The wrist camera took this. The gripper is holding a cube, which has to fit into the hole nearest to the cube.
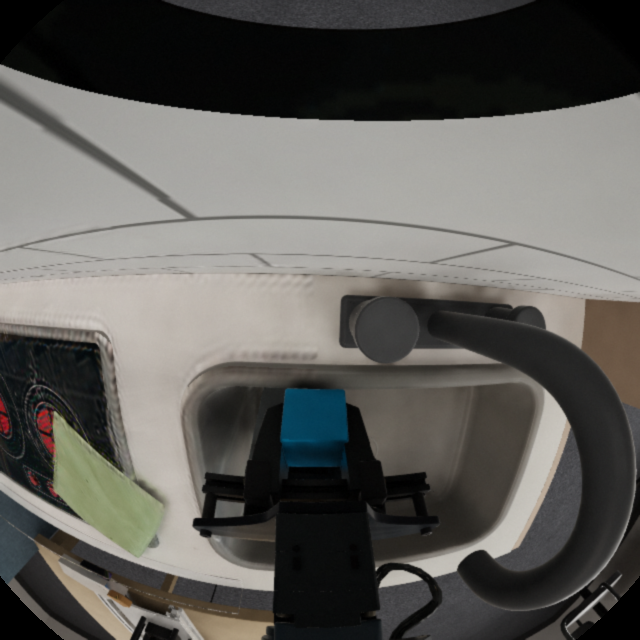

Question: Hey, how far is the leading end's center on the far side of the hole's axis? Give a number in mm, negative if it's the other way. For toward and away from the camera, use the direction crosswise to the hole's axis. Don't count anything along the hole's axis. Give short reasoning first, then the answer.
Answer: Leading end at (313, 442), hole at (300, 447)
Gap along the axis ≈ 6.4 mm
Pushed straight in, it lands at (312, 448)
Its miss has a component of 0.5 px towards the camera
Scale that way ≈ 1.45 px/mm
Offset = 0.5 / 1.45 = 0.3 mm
Answer: -0.3
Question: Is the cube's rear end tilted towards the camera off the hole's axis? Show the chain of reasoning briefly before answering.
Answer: If it were straight, the cube would be seen about 33° from end-on
It's seen about 28° from end-on
Its rear end leans 33 - 28 = 5° towards the camera, so its leading end points away from the camera
Answer: Yes
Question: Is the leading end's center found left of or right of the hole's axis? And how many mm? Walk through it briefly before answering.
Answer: Leading end at (313, 442), hole at (300, 447)
Gap along the axis ≈ 6.4 mm
Pushed straight in, it lands at (312, 448)
Its miss has a component of 12.3 px right
Scale that way ≈ 1.78 px/mm
Offset = 12.3 / 1.78 = 6.9 mm
Answer: 6.9 mm right
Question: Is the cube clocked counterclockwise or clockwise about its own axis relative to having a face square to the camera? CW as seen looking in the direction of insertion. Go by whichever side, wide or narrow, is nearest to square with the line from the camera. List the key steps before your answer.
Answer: Across its leading end, its midline runs from (285, 441) to (340, 443)
Square to the camera, that would run from (285, 439) to (340, 444)
So it's rolled about 4° counterclockwise
Answer: Counterclockwise
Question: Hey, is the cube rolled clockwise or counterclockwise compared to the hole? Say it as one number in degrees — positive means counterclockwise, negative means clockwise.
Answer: +1
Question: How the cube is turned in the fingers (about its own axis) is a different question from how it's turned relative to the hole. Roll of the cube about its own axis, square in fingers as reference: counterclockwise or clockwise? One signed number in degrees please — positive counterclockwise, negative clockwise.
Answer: -2
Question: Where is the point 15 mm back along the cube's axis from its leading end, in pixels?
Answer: (314, 429)
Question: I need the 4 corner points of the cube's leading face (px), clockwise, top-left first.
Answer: (287, 418), (339, 420), (342, 468), (283, 466)
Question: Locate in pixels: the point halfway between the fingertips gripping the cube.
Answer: (313, 419)
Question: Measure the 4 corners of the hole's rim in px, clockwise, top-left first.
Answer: (273, 421), (330, 424), (331, 475), (266, 471)
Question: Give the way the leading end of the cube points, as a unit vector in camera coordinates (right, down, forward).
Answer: [-0.06, 0.79, 0.61]
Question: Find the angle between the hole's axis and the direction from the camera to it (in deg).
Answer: 32
